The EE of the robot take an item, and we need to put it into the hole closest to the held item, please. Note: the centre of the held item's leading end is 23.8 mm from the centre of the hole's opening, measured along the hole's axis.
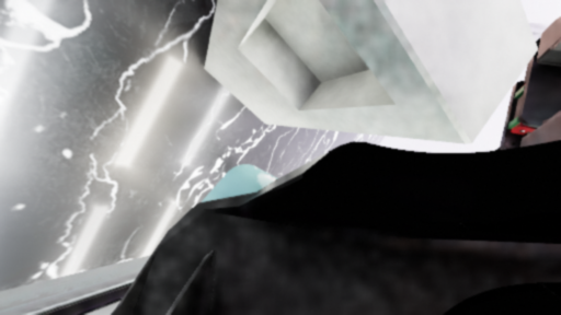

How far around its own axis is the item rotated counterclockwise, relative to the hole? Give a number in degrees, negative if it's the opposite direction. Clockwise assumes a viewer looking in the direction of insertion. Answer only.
-2
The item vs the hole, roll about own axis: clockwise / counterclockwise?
clockwise
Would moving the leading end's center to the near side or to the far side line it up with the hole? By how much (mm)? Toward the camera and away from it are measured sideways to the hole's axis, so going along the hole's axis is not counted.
near side, 15 mm
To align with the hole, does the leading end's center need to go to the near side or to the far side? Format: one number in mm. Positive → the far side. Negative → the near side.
-15
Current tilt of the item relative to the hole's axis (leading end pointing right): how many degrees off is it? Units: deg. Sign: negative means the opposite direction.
+1
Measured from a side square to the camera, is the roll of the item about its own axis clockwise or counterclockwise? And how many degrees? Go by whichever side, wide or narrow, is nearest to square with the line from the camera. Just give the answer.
clockwise, 32°
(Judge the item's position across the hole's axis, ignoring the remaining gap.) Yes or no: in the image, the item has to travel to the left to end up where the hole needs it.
Yes
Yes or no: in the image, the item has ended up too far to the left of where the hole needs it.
No
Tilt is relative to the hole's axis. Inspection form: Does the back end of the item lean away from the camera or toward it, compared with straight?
The back end leans 5° toward the camera.
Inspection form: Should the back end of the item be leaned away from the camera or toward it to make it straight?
The back end should be leaned 5° away from the camera.
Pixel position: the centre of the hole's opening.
x=296, y=69
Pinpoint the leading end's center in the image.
x=293, y=191
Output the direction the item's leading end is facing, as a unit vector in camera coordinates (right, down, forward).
[0.63, -0.75, 0.18]
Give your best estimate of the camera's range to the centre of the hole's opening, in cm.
6.0 cm
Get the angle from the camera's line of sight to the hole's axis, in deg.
66°
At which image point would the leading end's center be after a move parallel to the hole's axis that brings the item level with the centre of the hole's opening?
x=340, y=131
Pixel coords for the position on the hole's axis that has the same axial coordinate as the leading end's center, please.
x=234, y=143
